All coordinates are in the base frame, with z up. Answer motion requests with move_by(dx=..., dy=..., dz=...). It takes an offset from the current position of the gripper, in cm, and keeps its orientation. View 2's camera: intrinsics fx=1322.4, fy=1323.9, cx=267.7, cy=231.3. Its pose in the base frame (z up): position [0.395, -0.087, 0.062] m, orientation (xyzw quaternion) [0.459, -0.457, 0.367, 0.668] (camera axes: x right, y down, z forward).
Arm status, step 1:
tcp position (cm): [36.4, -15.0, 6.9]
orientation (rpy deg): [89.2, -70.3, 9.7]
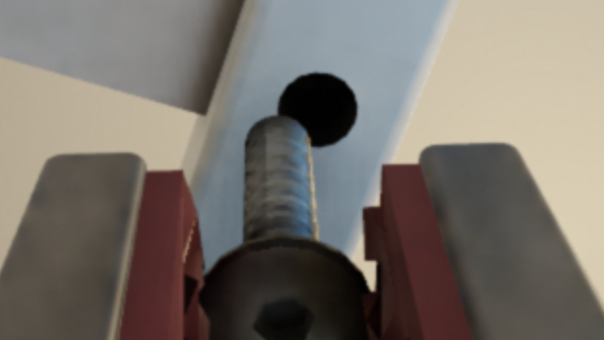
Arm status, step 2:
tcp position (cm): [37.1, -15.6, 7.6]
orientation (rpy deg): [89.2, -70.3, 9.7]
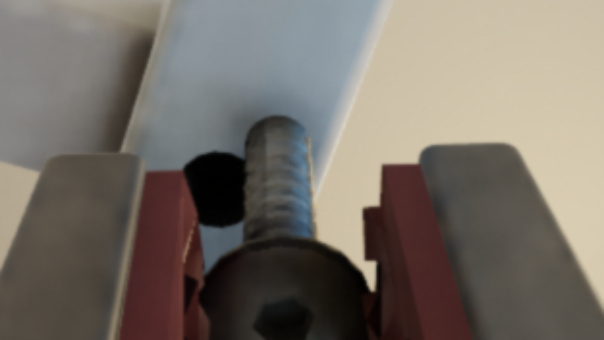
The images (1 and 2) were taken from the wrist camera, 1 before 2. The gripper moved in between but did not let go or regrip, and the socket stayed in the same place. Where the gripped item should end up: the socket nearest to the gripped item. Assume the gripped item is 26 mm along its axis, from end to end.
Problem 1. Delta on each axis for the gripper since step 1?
[0.7, -0.6, 0.7]
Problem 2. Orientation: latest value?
[89.2, -70.3, 9.7]
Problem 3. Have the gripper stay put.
move_by(dx=0.0, dy=0.0, dz=0.0)
